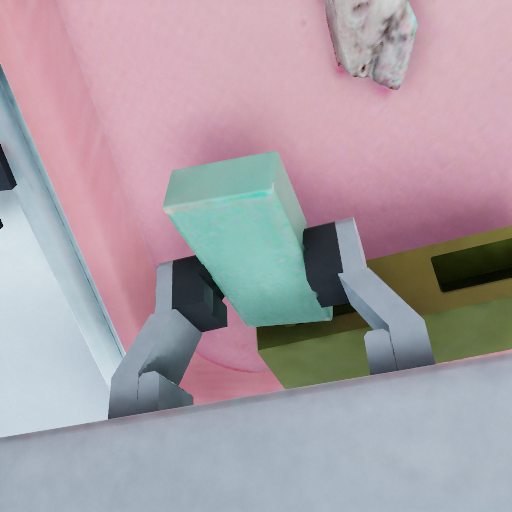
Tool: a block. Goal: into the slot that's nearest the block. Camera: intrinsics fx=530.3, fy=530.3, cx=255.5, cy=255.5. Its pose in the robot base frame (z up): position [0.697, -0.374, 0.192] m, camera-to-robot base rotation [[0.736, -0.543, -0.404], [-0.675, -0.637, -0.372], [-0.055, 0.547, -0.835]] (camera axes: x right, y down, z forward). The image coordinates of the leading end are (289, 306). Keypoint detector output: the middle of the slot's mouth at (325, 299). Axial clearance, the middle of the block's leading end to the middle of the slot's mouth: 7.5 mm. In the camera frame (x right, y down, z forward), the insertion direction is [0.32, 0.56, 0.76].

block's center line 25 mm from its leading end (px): (266, 264)
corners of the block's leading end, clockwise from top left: (250, 293), (333, 285), (332, 321), (246, 328)
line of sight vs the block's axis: 34°
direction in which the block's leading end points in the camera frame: [0.32, 0.57, 0.76]
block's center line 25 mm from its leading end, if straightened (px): (266, 265)
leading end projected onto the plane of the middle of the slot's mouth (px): (295, 317)
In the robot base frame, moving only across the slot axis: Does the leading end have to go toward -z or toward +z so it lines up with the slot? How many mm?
4 mm -z
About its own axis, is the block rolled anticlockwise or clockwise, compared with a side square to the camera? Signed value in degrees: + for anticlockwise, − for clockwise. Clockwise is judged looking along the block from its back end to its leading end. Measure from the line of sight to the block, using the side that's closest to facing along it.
-28
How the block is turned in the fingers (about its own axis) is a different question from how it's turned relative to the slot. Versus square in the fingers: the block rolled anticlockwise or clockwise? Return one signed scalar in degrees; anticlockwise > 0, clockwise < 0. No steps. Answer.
-7
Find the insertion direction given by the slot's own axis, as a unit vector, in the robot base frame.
[-0.38, -0.86, -0.35]
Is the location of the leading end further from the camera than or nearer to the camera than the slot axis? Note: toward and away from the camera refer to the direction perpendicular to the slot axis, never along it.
nearer
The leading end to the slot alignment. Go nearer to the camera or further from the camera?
further
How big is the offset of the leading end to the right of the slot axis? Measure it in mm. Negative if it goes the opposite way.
-12
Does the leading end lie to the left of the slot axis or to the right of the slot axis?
left
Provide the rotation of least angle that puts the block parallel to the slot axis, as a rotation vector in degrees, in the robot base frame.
[1, 0, 0]
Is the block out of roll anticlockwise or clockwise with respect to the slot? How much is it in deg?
9° clockwise
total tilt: 1°
